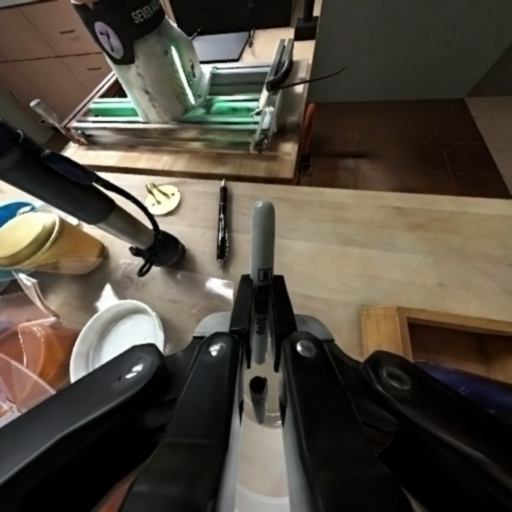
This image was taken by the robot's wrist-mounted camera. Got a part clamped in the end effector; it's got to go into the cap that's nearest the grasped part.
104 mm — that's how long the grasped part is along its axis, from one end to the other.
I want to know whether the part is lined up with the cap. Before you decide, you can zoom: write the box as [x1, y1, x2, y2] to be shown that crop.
[200, 300, 310, 410]
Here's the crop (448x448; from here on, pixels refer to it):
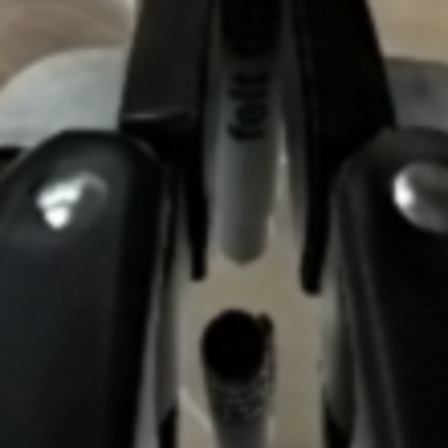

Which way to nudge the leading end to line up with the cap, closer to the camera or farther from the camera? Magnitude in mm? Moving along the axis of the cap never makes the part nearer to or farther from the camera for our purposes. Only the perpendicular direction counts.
Farther, 2.4 mm

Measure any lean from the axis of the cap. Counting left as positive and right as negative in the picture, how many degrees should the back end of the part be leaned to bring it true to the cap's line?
4°

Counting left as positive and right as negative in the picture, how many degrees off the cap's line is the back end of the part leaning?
-4°

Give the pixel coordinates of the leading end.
(241, 263)

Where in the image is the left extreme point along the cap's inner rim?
(204, 348)

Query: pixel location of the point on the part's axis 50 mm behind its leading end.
(248, 20)

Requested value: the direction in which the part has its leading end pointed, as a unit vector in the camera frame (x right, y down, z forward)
[-0.01, 0.92, 0.38]

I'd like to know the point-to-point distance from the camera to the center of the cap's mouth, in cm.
15.2 cm

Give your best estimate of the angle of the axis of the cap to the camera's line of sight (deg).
27°

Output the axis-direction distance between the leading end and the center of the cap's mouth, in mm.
26.6 mm

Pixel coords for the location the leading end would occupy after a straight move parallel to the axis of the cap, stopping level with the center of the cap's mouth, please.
(250, 357)

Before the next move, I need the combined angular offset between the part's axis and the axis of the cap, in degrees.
4°

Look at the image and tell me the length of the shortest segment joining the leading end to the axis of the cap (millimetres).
3.7 mm
